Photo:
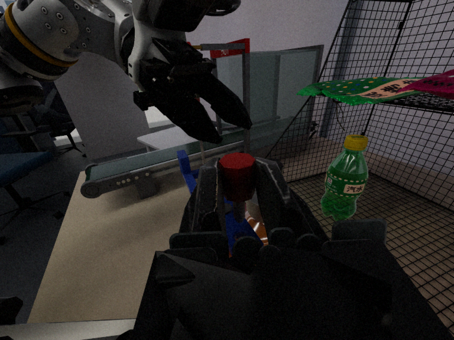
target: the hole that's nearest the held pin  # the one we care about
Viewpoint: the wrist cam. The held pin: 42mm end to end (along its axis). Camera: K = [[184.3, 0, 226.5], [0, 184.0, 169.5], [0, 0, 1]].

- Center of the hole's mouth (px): (241, 236)
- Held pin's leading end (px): (239, 220)
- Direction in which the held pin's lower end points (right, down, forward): [0.06, 0.86, 0.50]
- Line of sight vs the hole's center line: 41°
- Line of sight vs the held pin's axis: 44°
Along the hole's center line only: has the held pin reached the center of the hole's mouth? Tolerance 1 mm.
No
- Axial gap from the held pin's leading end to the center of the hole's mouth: 5.1 mm
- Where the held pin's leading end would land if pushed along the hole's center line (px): (239, 226)
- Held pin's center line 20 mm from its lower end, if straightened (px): (238, 194)
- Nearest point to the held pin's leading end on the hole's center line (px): (241, 230)
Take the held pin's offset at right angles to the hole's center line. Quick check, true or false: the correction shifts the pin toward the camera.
True
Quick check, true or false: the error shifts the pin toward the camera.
False
